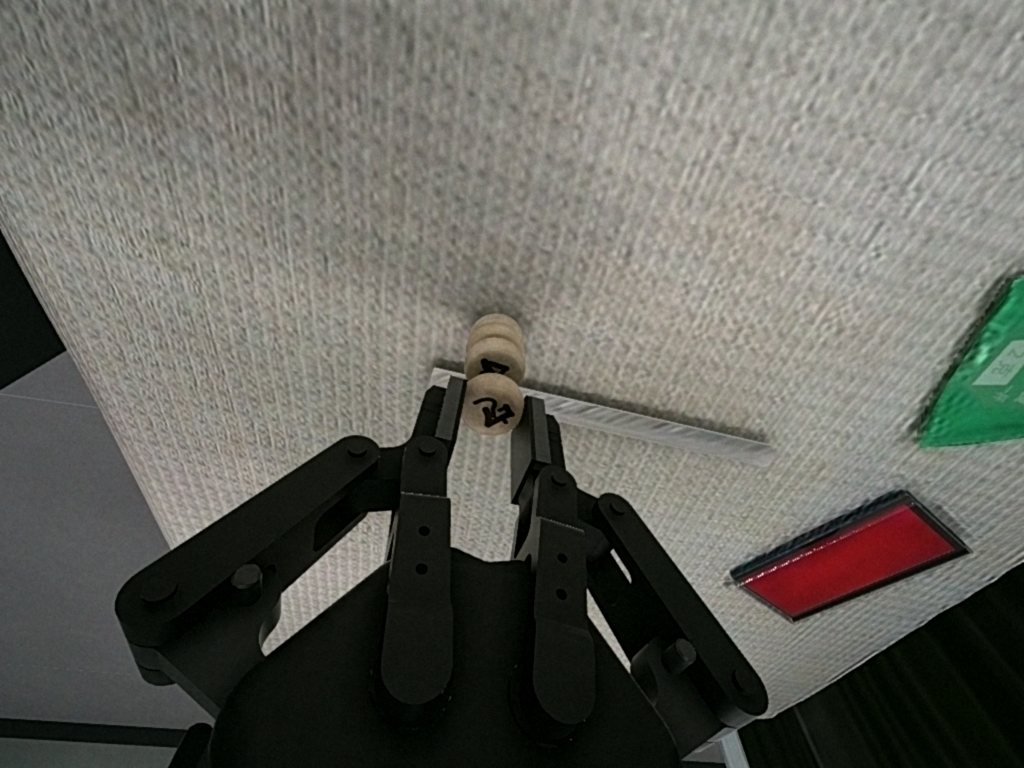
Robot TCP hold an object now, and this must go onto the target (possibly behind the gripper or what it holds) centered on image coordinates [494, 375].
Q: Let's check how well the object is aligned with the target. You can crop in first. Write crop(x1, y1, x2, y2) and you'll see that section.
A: crop(440, 320, 550, 430)
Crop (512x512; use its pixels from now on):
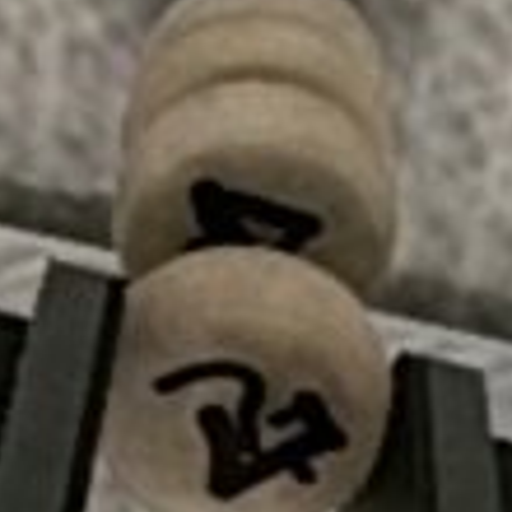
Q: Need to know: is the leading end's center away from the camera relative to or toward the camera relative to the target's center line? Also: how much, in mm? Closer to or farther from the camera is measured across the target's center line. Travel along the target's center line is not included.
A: 5.6 mm away
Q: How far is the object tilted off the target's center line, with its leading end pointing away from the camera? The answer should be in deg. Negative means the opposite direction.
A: 1.0
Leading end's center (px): (243, 355)
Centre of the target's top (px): (252, 257)
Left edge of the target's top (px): (116, 246)
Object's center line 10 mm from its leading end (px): (236, 427)
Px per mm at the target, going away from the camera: 9.5
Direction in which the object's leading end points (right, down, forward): [0.01, -0.57, 0.82]
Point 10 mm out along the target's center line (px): (247, 326)
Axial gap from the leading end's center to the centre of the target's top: 6.6 mm
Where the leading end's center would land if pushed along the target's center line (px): (246, 309)
